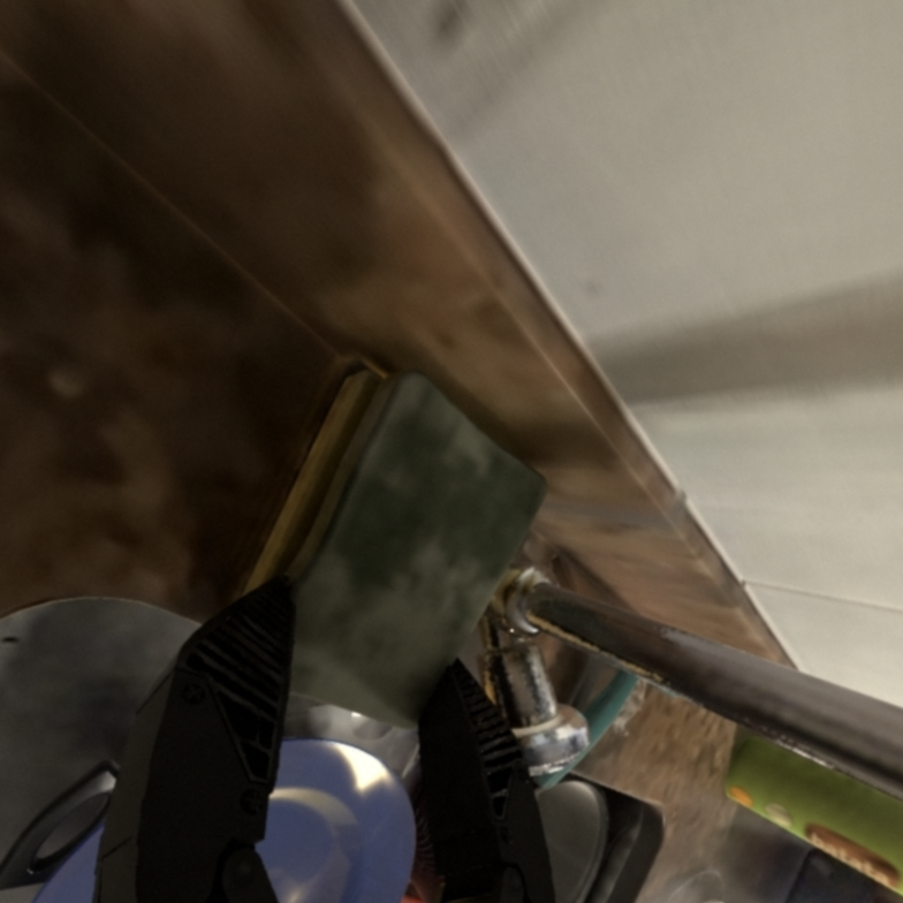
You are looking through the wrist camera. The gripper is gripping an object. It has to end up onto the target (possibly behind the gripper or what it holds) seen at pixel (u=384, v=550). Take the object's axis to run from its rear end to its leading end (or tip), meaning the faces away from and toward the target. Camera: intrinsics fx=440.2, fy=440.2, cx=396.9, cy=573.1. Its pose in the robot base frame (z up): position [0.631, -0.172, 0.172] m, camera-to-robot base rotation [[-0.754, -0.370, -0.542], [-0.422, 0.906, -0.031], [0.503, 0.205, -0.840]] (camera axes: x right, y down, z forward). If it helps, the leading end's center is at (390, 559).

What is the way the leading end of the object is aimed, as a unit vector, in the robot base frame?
[-0.04, -0.11, -0.99]
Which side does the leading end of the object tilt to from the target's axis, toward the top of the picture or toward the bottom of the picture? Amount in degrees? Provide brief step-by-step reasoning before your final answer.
Leading end at (390, 559)
20 mm back along its center line: (415, 575)
If it were straight, that would be at (420, 570)
The difference has a component of 6.2 px toward the bottom of the picture
At about 3.03 px/mm, that's 6.2 / 3.03 = 2.0 mm
Its rear end leans asin(2.0 / 20) = 6° that way, so its leading end points toward the top of the picture
Answer: up, 6 degrees
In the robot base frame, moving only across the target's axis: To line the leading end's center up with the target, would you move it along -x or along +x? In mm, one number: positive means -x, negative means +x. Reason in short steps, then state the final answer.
Move toward the bottom of the picture ≈ -2.6 mm, along [-0.12, 0.99, 0.00]
Move to the far side ≈ 2.7 mm, along [-0.99, -0.12, 0.00]
x: -2.6 × -0.12 + 2.7 × -0.99 = -2.4 mm
Answer: 2.4
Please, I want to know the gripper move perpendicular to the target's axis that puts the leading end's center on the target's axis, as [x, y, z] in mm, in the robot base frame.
[-2.4, -2.9, 0.0]
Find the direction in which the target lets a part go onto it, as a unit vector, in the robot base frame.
[0.00, 0.00, -1.00]
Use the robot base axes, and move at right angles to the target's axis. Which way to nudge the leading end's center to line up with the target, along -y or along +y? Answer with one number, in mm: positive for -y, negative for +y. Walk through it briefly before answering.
Move toward the bottom of the picture ≈ -2.6 mm, along [-0.12, 0.99, 0.00]
Move to the far side ≈ 2.7 mm, along [-0.99, -0.12, 0.00]
y: -2.6 × 0.99 + 2.7 × -0.12 = -2.9 mm
Answer: 2.9
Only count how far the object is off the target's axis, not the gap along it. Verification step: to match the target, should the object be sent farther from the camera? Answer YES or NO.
YES
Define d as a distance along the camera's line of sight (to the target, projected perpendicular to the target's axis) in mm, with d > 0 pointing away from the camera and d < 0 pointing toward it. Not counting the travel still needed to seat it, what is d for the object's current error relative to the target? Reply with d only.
-2.7
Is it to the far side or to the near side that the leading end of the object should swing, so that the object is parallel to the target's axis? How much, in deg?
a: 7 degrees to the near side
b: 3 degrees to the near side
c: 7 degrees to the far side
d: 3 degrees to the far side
b
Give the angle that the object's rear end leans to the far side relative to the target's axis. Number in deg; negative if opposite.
-3
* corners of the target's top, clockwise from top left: (366, 364), (502, 472), (398, 698), (230, 650)
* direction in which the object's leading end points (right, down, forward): [-0.43, -0.29, 0.86]
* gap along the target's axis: 11.4 mm
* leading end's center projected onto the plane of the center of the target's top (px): (376, 554)
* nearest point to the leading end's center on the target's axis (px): (399, 554)
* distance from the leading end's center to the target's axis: 3.8 mm
